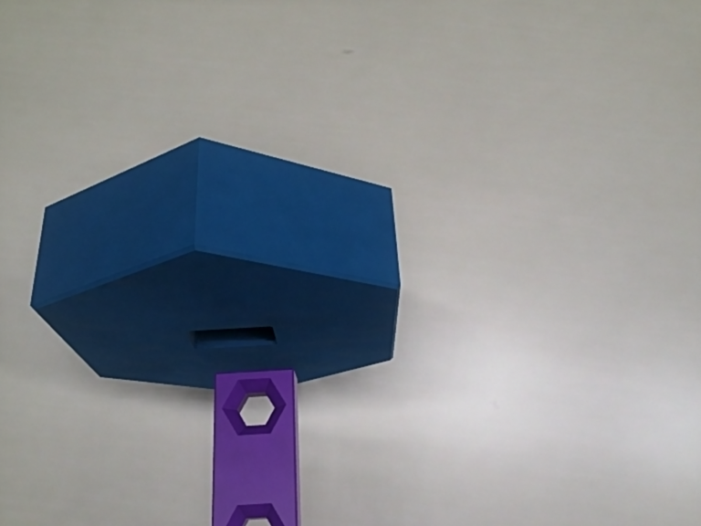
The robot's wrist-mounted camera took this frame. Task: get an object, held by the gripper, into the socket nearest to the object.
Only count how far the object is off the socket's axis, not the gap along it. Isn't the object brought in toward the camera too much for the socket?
Yes
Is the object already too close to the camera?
Yes
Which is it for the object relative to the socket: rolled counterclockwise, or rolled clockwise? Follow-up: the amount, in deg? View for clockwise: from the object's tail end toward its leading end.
1° counterclockwise
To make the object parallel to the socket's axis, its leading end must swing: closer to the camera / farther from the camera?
farther
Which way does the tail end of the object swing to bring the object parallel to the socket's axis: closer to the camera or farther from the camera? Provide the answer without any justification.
closer
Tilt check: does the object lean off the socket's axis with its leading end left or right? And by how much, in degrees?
0°
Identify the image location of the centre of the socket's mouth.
(232, 338)
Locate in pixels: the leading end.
(256, 375)
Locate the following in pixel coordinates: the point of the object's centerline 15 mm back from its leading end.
(257, 475)
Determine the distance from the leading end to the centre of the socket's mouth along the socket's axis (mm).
8.8
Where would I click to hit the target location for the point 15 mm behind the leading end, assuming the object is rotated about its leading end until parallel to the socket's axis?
(256, 474)
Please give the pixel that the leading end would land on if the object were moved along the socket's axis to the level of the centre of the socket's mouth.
(256, 322)
